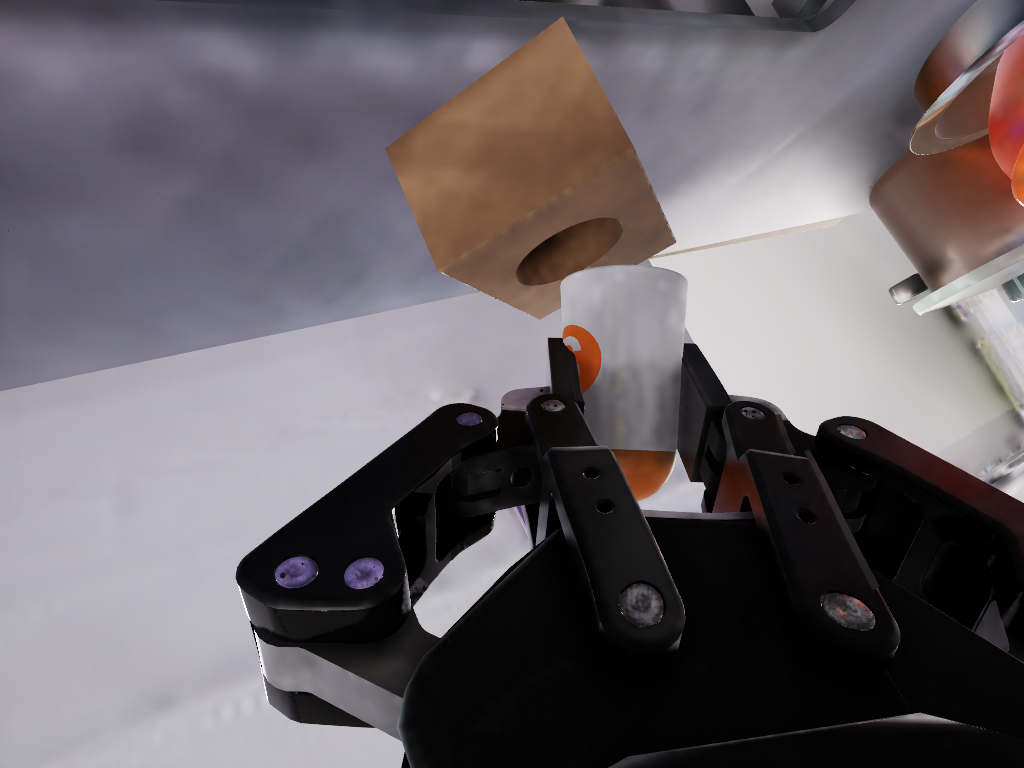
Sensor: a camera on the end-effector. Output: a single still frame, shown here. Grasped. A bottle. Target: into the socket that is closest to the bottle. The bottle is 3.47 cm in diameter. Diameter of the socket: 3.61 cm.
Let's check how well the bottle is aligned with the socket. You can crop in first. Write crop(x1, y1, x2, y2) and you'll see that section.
crop(390, 10, 950, 570)
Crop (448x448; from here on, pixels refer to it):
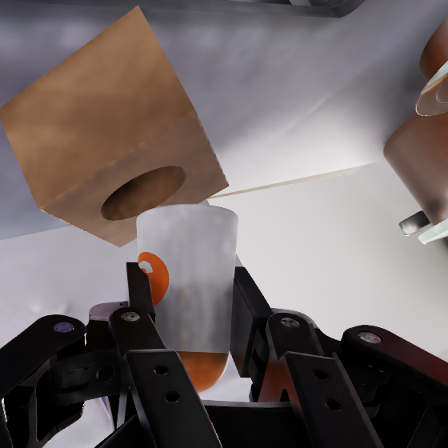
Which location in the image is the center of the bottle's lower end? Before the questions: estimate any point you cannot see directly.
[186, 218]
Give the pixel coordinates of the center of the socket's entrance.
[143, 195]
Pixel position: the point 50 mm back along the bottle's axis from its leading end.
[184, 363]
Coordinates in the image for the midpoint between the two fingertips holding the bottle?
[180, 290]
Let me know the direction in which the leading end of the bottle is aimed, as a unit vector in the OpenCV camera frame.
[0.04, -0.99, 0.12]
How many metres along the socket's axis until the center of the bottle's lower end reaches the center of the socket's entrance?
0.0203 m
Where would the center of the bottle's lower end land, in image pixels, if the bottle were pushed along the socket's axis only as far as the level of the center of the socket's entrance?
[161, 170]
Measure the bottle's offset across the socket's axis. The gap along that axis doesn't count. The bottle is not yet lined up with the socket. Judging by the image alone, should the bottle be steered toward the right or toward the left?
Toward the left
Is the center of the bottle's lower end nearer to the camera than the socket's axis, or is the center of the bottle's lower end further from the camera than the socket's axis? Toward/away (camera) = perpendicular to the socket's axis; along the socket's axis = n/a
nearer
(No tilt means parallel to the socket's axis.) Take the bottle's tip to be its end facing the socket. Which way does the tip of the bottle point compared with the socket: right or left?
Right
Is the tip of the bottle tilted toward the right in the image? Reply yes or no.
yes
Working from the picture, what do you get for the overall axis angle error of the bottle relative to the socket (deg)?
26.2 degrees
